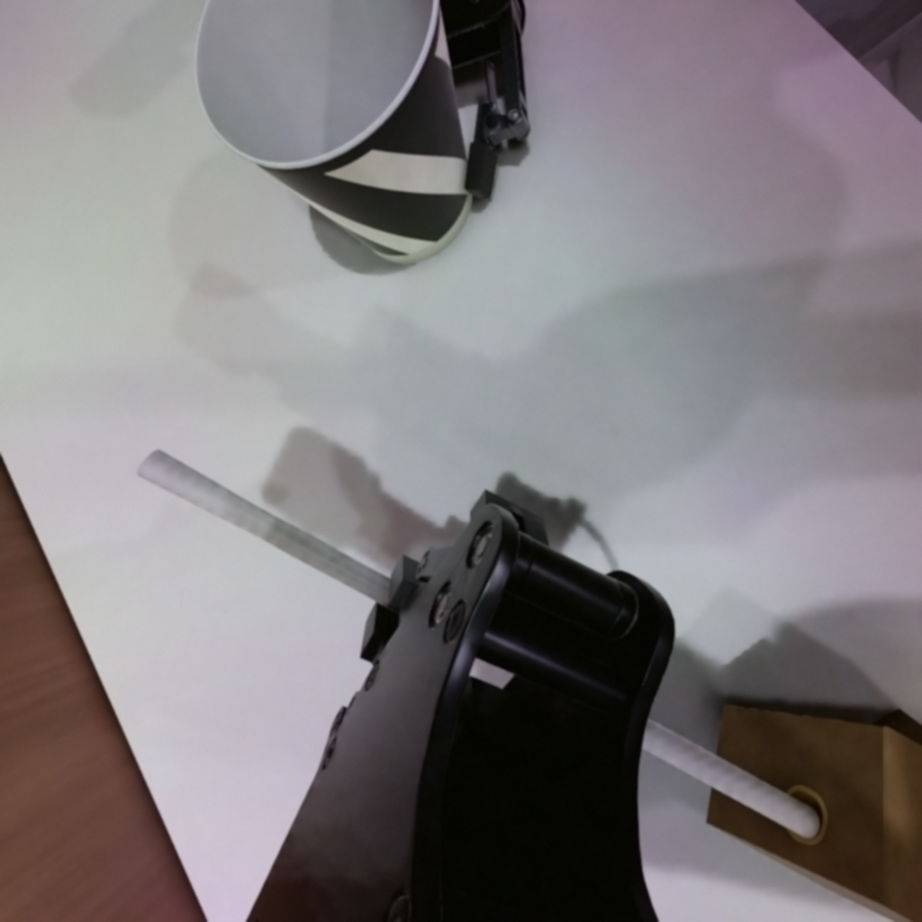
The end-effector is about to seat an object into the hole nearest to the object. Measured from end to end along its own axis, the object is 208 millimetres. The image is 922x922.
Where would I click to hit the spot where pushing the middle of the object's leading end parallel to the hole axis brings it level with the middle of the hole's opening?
(808, 822)

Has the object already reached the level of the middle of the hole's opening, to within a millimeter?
yes

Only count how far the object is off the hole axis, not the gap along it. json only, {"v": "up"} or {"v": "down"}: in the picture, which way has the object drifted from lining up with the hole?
{"v": "down"}

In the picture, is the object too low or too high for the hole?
It's too low in the picture.

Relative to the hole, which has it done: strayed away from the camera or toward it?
toward

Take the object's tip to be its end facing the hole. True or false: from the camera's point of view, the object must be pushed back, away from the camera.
True

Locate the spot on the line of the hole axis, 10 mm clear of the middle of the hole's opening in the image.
(773, 797)

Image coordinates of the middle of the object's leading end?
(806, 821)

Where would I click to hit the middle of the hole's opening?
(803, 813)

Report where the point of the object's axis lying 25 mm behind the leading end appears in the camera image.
(728, 779)

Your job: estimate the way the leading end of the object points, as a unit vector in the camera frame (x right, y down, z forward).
[0.88, 0.48, 0.01]

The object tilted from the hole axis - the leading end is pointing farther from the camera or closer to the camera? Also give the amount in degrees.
0°

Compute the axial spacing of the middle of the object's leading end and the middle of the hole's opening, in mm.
0.5
